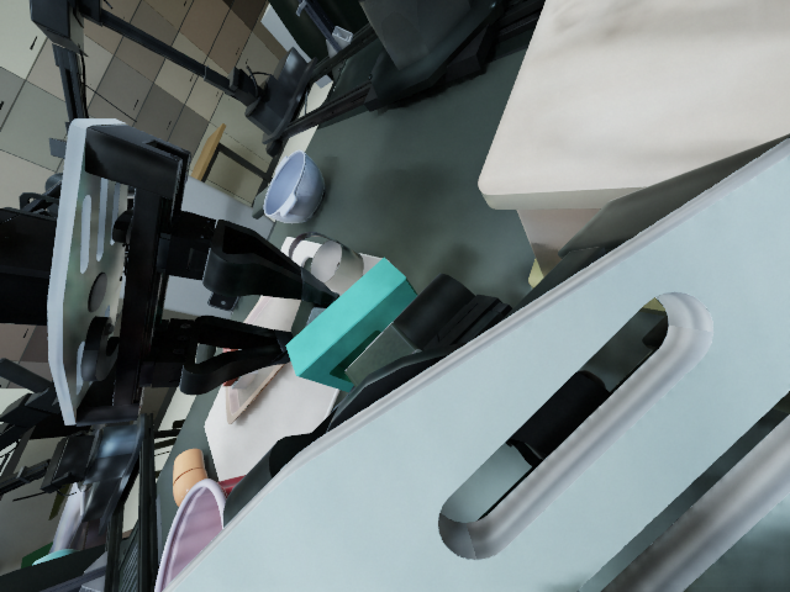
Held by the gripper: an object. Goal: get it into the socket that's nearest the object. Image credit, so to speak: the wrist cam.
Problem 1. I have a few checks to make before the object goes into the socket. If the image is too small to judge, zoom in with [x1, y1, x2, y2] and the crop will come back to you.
[220, 230, 440, 450]
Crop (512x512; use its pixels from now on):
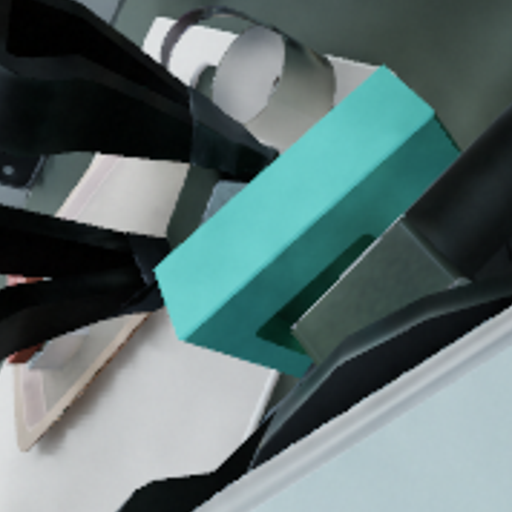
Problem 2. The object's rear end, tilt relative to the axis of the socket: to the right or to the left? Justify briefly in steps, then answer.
Leading end at (371, 276)
10 mm back along its center line: (396, 305)
If it were straight, that would be at (391, 304)
The difference has a component of 4.5 px to the right
At about 4.14 px/mm, that's 4.5 / 4.14 = 1.1 mm
Its rear end leans asin(1.1 / 10) = 6° that way, so its leading end points to the left
Answer: Right
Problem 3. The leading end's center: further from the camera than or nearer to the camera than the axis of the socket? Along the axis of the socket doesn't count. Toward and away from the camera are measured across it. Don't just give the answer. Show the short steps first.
Leading end at (371, 276), socket at (348, 304)
Gap along the axis ≈ 8.3 mm
Pushed straight in, it lands at (356, 254)
Its miss has a component of 36.6 px nearer to the camera
Scale that way ≈ 2.02 px/mm
Offset = 36.6 / 2.02 = 18.1 mm
Answer: Nearer
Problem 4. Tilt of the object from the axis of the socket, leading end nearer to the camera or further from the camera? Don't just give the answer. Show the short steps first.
Leading end at (371, 276)
10 mm back along its center line: (396, 305)
If it were straight, that would be at (391, 304)
The difference has a component of 4.6 px further from the camera
At about 2.02 px/mm, that's 4.6 / 2.02 = 2.3 mm
Its rear end leans asin(2.3 / 10) = 13° that way, so its leading end points nearer to the camera
Answer: Nearer
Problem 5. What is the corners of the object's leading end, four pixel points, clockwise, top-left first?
(398, 208), (440, 236), (350, 329), (284, 326)
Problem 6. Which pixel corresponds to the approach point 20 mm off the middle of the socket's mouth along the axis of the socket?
(383, 360)
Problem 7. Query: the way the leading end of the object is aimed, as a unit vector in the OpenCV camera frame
[-0.65, -0.62, 0.43]
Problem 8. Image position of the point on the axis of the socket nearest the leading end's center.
(362, 326)
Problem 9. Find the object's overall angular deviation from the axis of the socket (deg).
14°
